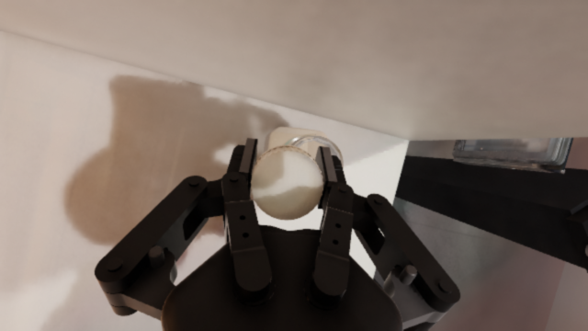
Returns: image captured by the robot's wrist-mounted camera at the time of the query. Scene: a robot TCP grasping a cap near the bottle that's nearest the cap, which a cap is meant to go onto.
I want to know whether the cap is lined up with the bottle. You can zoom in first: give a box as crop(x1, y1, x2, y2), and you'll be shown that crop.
crop(200, 100, 390, 290)
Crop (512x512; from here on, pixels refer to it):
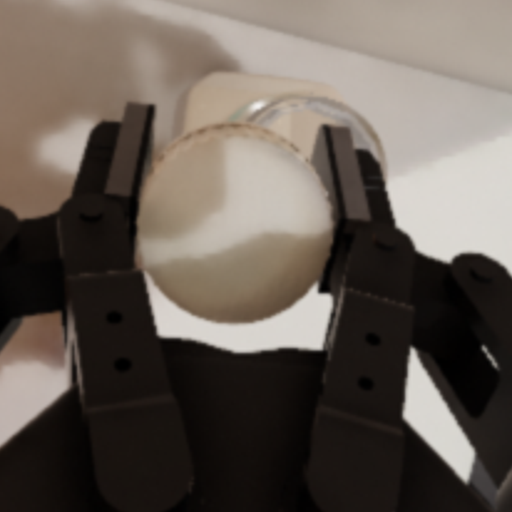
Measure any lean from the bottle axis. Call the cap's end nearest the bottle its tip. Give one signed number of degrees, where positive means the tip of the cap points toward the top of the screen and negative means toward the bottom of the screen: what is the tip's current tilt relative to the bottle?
6
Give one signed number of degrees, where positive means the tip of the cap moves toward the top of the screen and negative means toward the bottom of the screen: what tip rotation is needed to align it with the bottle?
-6
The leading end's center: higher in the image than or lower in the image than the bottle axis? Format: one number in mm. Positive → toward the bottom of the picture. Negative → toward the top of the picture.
+7.1
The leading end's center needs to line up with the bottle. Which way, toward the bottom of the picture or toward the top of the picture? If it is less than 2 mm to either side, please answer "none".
up
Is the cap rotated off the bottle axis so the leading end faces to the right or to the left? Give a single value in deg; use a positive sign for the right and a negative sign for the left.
+3
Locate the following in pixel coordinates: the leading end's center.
[231, 211]
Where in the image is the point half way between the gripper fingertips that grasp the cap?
[234, 158]
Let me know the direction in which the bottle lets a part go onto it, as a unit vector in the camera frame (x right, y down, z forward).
[-0.13, -0.08, 0.99]
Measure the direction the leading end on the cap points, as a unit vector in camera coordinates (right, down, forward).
[-0.07, -0.18, 0.98]
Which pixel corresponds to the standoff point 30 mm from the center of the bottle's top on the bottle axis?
[341, 185]
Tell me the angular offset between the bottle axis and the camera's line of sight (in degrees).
13
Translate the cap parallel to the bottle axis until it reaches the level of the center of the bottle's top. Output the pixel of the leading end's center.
[226, 204]
